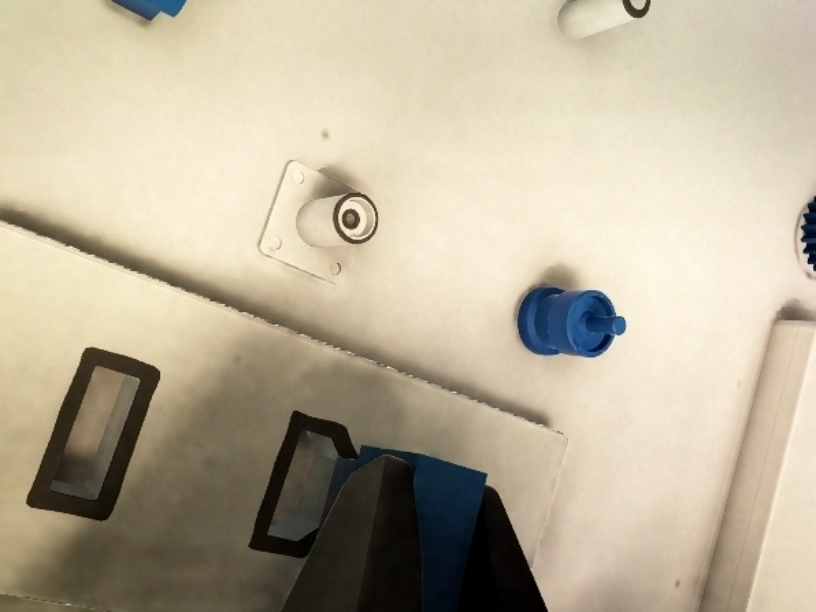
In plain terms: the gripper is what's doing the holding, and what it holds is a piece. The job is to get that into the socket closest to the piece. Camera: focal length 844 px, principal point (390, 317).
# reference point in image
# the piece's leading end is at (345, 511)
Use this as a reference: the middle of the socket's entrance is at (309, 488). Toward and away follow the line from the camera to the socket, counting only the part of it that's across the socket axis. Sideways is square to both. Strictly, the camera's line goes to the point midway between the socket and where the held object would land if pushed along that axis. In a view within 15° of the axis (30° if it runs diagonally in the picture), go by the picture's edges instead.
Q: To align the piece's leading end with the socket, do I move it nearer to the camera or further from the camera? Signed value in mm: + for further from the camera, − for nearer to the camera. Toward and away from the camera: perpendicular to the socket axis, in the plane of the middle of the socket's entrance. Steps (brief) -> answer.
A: Leading end at (345, 511), socket at (309, 488)
Gap along the axis ≈ 9.0 mm
Pushed straight in, it lands at (320, 499)
Its miss has a component of 14.8 px further from the camera
Scale that way ≈ 5.09 px/mm
Offset = 14.8 / 5.09 = 2.9 mm
So: -2.9
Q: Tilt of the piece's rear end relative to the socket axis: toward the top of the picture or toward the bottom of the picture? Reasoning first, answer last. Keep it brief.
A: Leading end at (345, 511)
20 mm back along its center line: (410, 530)
If it were straight, that would be at (410, 544)
The difference has a component of 12.2 px toward the top of the picture
At about 7.17 px/mm, that's 12.2 / 7.17 = 1.7 mm
Its rear end leans asin(1.7 / 20) = 5° that way, so its leading end points toward the bottom of the picture
So: Up
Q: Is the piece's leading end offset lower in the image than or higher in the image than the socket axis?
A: Lower
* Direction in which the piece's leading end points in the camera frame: [-0.51, 0.06, 0.86]
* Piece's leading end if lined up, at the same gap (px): (333, 500)
